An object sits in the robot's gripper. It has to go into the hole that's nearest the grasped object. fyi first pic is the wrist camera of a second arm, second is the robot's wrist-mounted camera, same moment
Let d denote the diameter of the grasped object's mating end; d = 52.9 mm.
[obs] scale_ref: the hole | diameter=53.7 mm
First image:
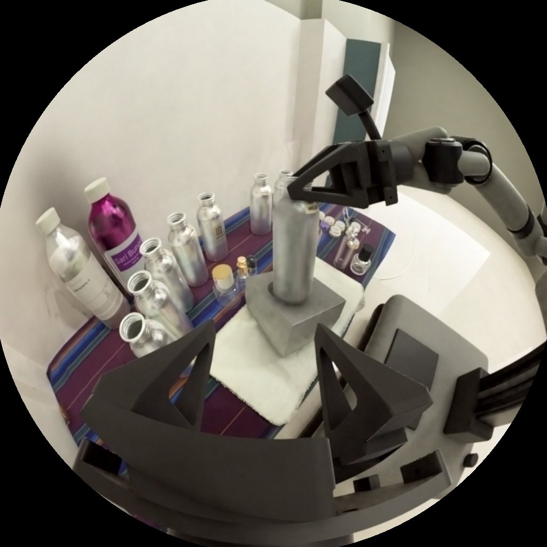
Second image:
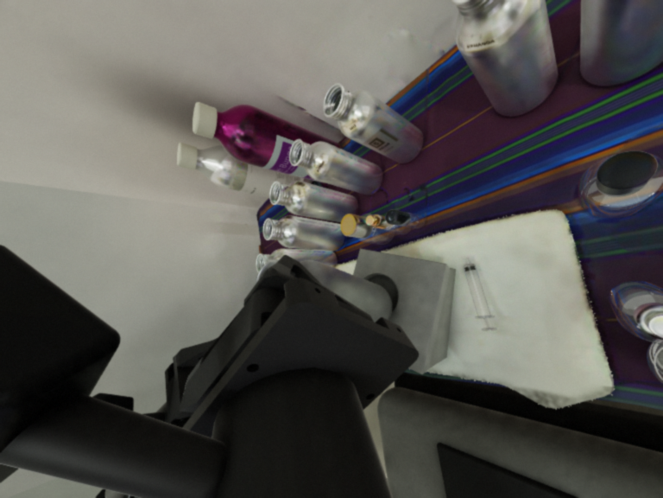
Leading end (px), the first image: (292, 291)
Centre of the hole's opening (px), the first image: (286, 289)
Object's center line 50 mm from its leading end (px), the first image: (294, 260)
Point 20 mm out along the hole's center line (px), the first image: (288, 277)
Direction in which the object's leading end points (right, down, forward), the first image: [0.00, 0.84, 0.55]
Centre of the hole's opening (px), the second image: (376, 295)
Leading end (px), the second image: (372, 306)
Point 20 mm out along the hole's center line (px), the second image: (369, 293)
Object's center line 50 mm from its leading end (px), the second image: (348, 301)
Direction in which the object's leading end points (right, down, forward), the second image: [0.62, 0.29, 0.73]
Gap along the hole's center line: 4.3 mm
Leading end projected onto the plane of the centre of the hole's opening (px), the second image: (373, 306)
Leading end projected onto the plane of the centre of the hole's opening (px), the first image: (291, 294)

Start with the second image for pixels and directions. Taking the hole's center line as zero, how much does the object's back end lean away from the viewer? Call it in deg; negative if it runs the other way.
7

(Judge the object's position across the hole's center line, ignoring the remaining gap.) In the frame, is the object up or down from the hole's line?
It's down from the line in the frame.

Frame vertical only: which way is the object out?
Toward the bottom

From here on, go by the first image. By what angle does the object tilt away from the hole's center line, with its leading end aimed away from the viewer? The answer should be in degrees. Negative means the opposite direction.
4

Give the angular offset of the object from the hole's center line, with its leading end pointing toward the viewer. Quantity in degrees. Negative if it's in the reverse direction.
-4

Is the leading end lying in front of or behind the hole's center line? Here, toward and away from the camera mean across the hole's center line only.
In front
